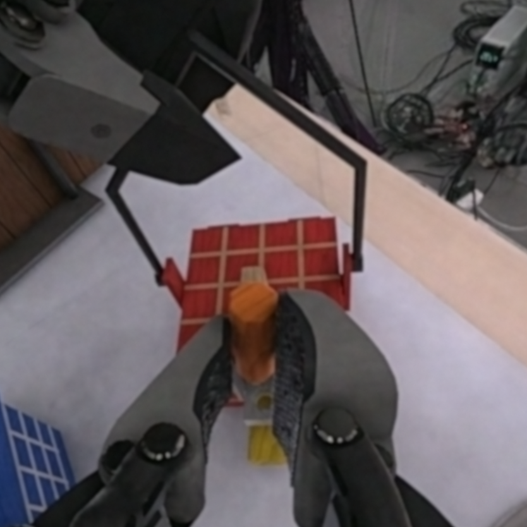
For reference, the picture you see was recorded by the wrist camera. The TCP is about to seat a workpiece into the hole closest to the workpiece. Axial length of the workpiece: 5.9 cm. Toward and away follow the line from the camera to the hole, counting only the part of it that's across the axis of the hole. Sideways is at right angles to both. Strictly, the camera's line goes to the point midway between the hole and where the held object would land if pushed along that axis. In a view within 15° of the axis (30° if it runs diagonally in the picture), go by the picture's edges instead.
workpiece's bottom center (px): [256, 381]
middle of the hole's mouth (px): [263, 398]
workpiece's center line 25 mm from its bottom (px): [255, 353]
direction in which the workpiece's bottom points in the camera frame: [-0.02, 0.48, 0.88]
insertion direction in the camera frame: [0.14, 0.48, 0.86]
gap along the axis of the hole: 15.4 mm
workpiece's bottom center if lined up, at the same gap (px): [256, 385]
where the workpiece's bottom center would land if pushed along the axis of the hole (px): [262, 395]
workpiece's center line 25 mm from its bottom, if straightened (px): [243, 353]
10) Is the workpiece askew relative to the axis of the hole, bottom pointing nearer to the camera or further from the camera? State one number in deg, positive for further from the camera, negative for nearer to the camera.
5
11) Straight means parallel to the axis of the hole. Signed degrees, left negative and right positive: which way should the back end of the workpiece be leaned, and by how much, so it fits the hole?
-8°
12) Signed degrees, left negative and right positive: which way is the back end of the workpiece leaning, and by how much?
+8°
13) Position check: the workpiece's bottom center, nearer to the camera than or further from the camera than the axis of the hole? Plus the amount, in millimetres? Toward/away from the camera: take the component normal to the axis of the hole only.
1.6 mm further
